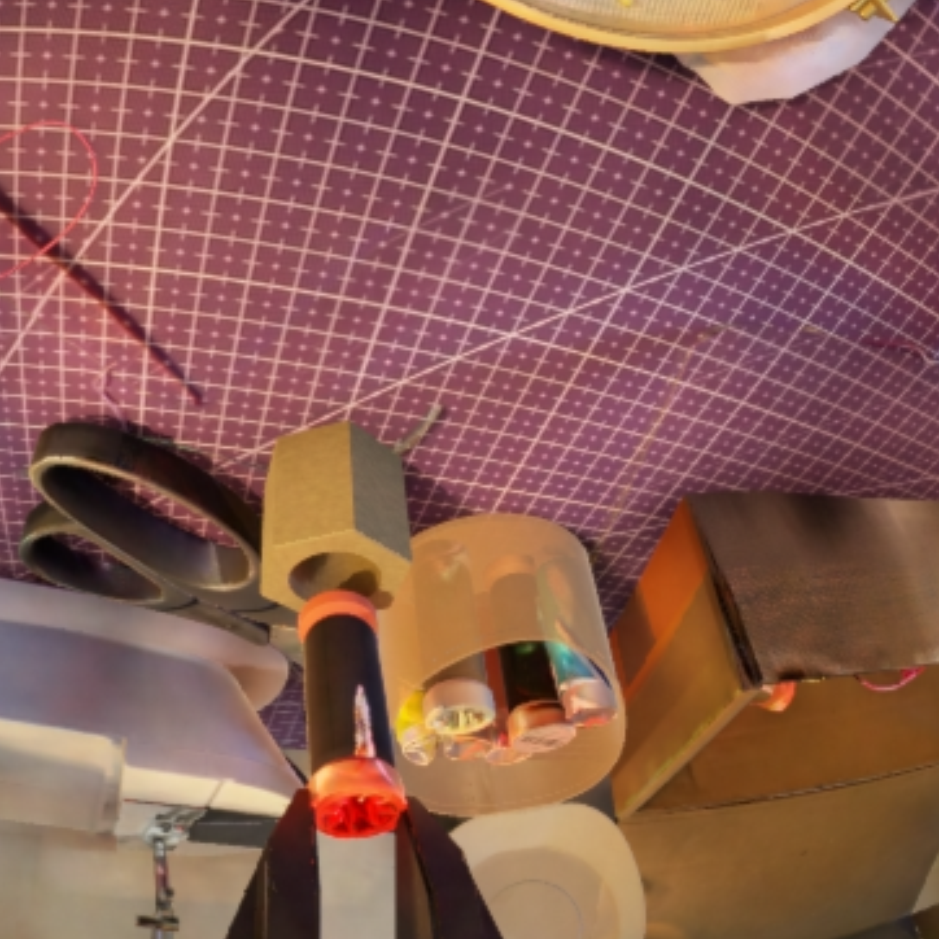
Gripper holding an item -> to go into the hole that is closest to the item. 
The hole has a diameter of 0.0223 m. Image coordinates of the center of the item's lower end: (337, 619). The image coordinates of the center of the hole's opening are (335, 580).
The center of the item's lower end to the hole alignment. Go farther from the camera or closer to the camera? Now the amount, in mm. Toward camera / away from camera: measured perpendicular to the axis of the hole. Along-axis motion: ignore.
6.8 mm closer

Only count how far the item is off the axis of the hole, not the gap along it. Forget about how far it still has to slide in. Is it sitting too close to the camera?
No

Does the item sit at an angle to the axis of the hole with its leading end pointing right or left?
left

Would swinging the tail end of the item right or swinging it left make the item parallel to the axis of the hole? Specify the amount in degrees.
2° left

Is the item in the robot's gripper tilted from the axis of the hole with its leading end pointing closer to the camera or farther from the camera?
farther

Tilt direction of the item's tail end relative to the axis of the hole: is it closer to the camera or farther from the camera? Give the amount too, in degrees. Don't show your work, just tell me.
14° closer
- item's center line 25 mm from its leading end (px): (345, 698)
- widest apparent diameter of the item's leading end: 78 px
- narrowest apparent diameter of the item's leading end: 57 px
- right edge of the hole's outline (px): (382, 578)
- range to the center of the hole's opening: 17.9 cm
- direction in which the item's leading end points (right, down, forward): [-0.11, -0.69, 0.72]
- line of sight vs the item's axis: 43°
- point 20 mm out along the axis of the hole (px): (337, 653)
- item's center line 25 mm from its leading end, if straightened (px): (341, 714)
